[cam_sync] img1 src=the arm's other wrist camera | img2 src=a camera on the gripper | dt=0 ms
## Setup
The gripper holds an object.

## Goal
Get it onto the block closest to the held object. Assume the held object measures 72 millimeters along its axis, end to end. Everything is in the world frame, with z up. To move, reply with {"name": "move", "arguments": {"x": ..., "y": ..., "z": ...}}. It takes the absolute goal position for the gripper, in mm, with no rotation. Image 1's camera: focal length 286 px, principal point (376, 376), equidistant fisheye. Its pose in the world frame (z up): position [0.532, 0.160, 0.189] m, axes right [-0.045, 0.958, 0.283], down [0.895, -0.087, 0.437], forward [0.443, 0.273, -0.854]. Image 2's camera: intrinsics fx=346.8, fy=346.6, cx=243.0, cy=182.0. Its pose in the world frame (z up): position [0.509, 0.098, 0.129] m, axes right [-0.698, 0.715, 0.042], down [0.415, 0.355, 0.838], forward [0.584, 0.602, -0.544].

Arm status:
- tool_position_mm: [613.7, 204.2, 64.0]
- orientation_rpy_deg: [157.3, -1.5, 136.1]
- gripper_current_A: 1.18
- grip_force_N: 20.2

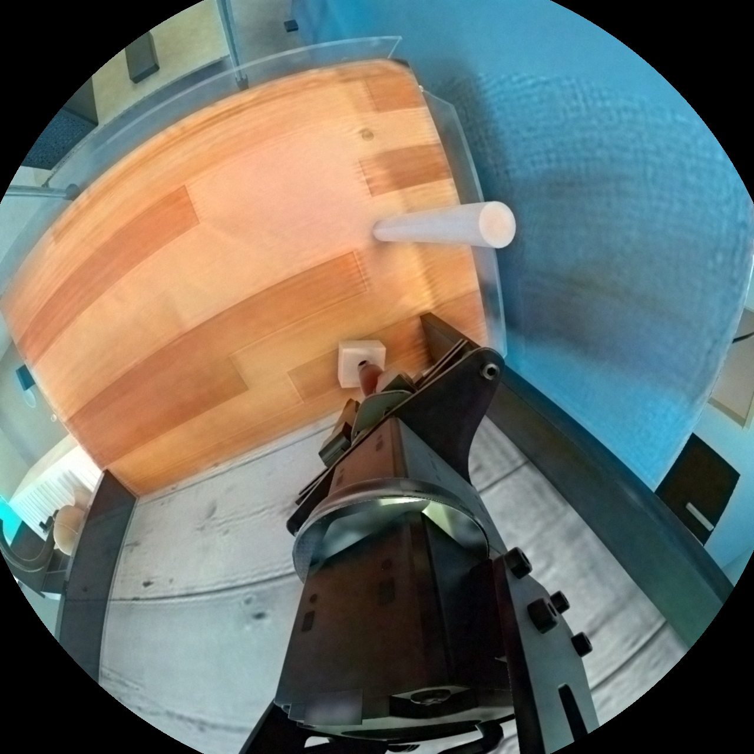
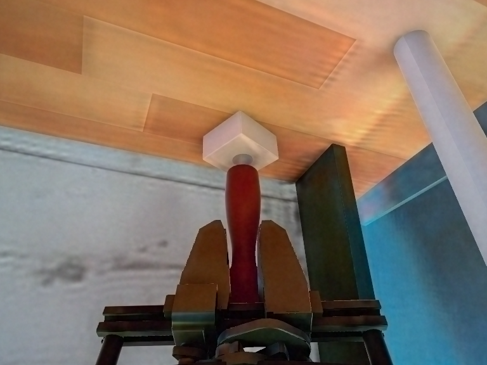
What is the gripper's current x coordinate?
613.7 mm
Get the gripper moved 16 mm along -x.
{"name": "move", "arguments": {"x": 597.7, "y": 204.2, "z": 64.0}}
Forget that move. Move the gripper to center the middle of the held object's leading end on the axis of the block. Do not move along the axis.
{"name": "move", "arguments": {"x": 610.9, "y": 200.7, "z": 64.0}}
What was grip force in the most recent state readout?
20.2 N
